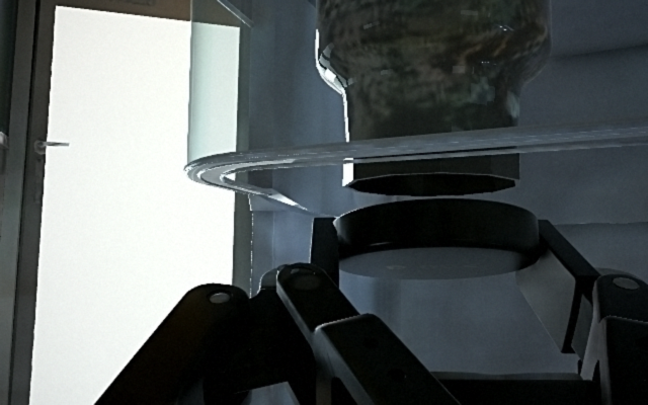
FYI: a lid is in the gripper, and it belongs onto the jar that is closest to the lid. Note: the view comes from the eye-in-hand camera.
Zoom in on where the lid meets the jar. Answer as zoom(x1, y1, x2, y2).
zoom(270, 50, 560, 340)
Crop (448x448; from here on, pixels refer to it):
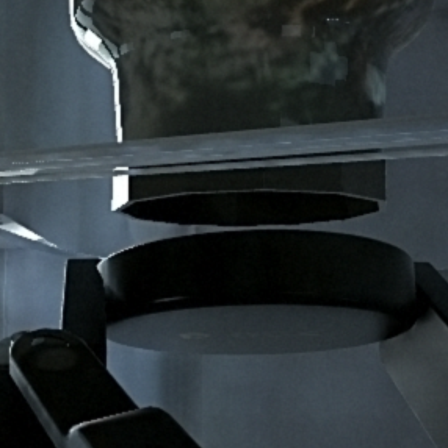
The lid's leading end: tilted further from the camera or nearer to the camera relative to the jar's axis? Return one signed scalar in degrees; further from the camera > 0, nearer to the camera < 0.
10
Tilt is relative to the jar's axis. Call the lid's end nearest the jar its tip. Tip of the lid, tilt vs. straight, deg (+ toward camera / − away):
-10°
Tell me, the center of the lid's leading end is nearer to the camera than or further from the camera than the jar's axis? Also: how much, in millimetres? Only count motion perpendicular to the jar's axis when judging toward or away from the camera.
Hard to tell from this view: probably between 9 mm nearer and 1 mm further. I'd look again from closer, or from another side.
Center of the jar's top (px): (247, 212)
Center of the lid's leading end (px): (248, 271)
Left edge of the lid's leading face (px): (95, 276)
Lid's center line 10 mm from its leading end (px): (250, 323)
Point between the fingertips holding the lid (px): (238, 297)
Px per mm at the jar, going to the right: 5.2
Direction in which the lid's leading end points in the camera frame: [0.01, -0.96, 0.28]
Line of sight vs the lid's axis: 77 deg
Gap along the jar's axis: 12 mm
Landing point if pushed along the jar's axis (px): (248, 210)
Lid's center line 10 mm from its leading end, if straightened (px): (248, 324)
